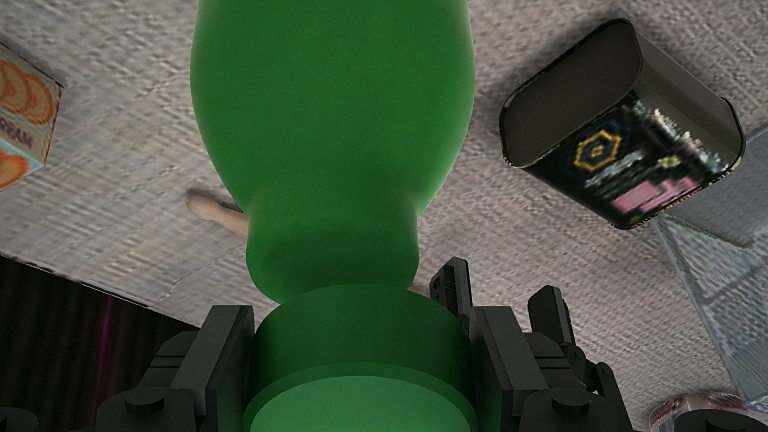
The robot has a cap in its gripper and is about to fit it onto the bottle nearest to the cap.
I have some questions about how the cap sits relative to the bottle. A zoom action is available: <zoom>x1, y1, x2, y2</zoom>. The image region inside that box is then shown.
<zoom>110, 32, 510, 432</zoom>
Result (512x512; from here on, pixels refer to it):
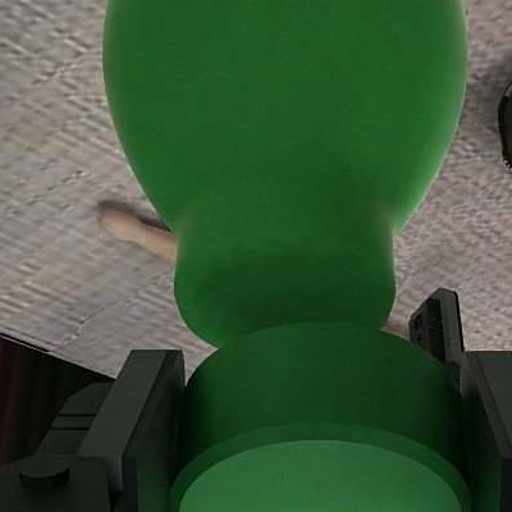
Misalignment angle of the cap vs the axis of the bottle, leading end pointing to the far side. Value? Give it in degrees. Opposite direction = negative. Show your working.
Leading end at (322, 415)
10 mm back along its center line: (321, 474)
If it were straight, that would be at (323, 480)
The difference has a component of 4.8 px to the near side
At about 3.17 px/mm, that's 4.8 / 3.17 = 1.5 mm
Its tail end leans asin(1.5 / 10) = 9° that way, so its leading end points to the far side
So: +9
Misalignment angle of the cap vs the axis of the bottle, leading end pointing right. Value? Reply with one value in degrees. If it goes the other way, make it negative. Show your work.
Leading end at (322, 415)
10 mm back along its center line: (321, 474)
If it were straight, that would be at (323, 480)
The difference has a component of 2.1 px left
At about 7.32 px/mm, that's 2.1 / 7.32 = 0.3 mm
Its tail end leans asin(0.3 / 10) = 2° that way, so its leading end points right
So: +2
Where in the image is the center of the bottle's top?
(285, 307)
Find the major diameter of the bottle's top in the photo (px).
218 px
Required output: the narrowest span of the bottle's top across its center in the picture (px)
121 px
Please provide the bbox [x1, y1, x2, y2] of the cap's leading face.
[181, 321, 462, 493]
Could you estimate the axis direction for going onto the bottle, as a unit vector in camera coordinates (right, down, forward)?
[-0.03, -0.80, 0.60]
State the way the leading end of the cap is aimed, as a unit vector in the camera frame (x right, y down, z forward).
[0.00, -0.70, 0.72]
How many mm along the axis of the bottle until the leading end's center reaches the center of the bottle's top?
18.5 mm
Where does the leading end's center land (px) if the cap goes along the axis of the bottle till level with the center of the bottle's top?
(320, 307)
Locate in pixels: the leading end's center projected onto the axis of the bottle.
(284, 415)
